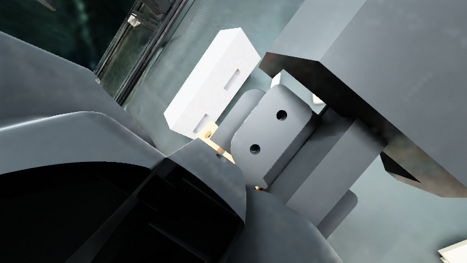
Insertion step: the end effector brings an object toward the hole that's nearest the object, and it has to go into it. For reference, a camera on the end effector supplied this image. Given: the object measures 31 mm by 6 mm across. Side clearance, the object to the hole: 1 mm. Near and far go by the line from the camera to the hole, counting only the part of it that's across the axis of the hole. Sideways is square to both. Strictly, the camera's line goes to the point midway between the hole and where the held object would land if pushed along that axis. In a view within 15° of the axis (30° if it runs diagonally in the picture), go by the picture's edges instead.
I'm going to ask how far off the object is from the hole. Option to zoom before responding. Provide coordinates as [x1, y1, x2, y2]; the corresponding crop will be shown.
[160, 70, 260, 170]
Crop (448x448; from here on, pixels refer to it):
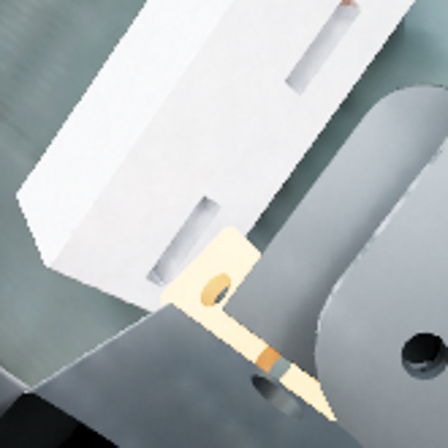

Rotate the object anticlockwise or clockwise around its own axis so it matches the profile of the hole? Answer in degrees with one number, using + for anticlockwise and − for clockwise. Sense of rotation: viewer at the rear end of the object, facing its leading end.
10

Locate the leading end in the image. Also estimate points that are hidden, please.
[200, 264]

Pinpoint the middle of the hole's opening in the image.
[183, 242]

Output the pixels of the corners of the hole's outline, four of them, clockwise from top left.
[203, 194], [222, 206], [164, 288], [144, 278]

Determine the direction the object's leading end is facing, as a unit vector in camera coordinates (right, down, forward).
[-0.50, -0.46, 0.73]

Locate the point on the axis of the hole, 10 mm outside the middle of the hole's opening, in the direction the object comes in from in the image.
[194, 255]

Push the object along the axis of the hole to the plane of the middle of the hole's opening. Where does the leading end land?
[183, 243]
